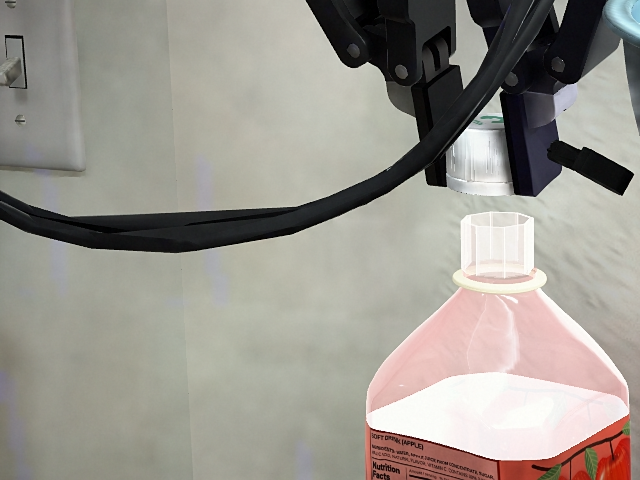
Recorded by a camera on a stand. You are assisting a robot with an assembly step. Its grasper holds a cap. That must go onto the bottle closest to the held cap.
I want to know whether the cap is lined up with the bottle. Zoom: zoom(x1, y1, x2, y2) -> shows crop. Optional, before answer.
zoom(420, 60, 590, 230)
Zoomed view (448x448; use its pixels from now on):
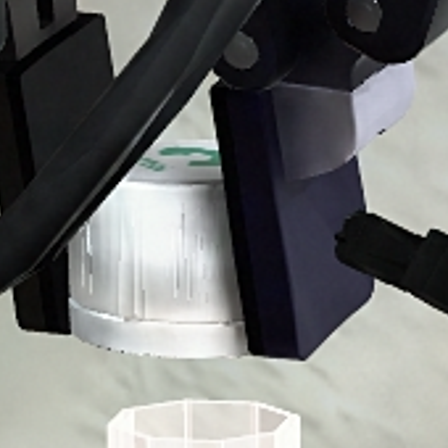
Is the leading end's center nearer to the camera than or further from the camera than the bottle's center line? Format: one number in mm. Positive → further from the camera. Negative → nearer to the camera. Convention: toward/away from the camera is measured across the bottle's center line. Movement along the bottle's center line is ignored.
-3.8
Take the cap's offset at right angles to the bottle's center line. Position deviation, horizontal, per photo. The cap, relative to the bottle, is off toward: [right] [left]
Left
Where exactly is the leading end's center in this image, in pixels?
[192, 335]
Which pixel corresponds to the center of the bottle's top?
[203, 420]
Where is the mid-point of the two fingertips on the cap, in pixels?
[198, 317]
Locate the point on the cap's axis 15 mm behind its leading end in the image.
[190, 221]
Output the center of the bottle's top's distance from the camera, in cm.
67.2 cm
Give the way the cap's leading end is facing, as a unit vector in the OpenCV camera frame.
[0.04, 0.97, 0.24]
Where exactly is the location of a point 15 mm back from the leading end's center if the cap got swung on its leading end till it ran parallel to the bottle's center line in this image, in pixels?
[191, 221]
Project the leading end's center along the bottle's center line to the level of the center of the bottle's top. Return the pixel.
[193, 427]
